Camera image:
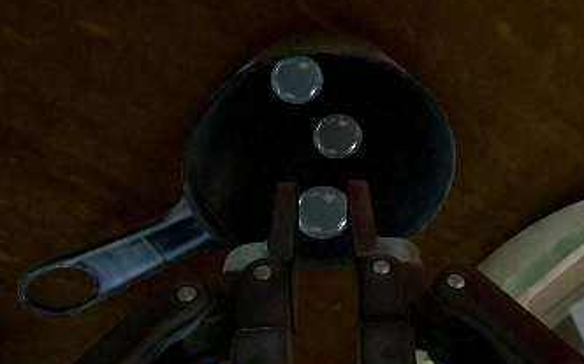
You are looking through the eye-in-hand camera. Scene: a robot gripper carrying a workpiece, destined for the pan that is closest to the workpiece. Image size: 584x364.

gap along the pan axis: 6.0 mm
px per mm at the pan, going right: 3.0
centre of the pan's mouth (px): (320, 170)
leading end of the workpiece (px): (322, 206)
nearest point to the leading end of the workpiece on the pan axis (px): (320, 181)
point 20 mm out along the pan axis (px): (319, 208)
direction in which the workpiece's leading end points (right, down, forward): [-0.07, -0.46, 0.88]
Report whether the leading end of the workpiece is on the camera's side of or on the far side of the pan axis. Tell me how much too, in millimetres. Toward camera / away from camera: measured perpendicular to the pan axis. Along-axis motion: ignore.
far side, 10.1 mm
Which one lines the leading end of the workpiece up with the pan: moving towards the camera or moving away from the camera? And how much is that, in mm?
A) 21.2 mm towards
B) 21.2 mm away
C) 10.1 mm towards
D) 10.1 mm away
C
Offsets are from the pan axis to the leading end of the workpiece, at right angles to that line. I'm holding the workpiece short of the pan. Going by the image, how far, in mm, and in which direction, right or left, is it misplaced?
0.9 mm, right
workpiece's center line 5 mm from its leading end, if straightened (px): (322, 215)
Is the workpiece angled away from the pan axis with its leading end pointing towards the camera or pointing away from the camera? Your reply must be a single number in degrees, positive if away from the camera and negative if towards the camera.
2
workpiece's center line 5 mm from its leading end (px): (322, 215)
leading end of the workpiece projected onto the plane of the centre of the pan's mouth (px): (322, 195)
